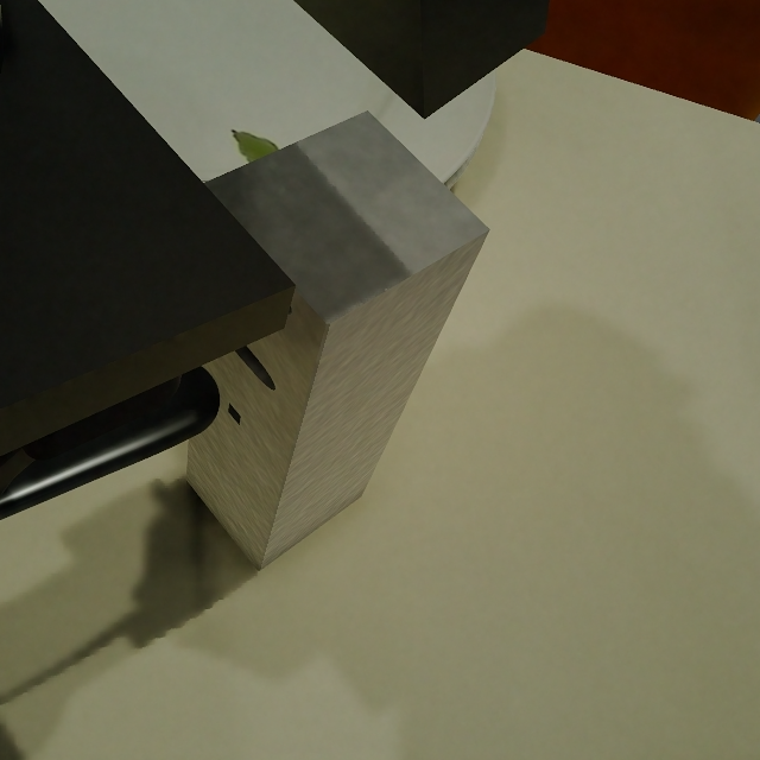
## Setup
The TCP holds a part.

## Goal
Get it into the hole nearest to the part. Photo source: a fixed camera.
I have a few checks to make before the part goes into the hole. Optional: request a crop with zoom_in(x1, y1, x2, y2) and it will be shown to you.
zoom_in(130, 240, 330, 440)
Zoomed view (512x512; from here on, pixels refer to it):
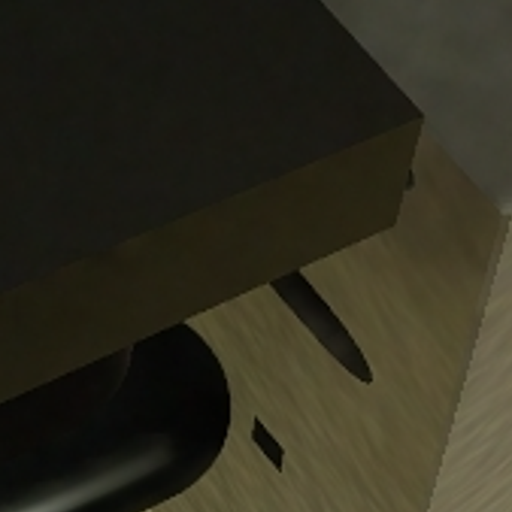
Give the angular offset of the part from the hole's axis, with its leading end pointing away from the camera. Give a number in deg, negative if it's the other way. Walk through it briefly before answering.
Leading end at [209, 347]
10 mm back along its center line: [109, 397]
If it were straight, that would be at [110, 404]
The difference has a component of 2.7 px closer to the camera
At about 3.51 px/mm, that's 2.7 / 3.51 = 0.8 mm
Its back end leans asin(0.8 / 10) = 5° that way, so its leading end points farther from the camera
=> 5
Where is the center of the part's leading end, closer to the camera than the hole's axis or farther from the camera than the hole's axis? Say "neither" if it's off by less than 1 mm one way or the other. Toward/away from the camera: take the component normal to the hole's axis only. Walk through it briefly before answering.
Leading end at [209, 347], hole at [290, 285]
Gap along the axis ≈ 9.9 mm
Pushed straight in, it lands at [303, 293]
Its miss has a component of 6.9 px closer to the camera
Scale that way ≈ 4.3 px/mm
Offset = 6.9 / 4.3 = 1.6 mm
=> Closer
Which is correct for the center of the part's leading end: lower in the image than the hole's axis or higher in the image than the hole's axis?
Lower
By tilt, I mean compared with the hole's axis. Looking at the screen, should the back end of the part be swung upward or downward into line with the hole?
downward
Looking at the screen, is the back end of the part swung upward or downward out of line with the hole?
upward
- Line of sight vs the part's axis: 66°
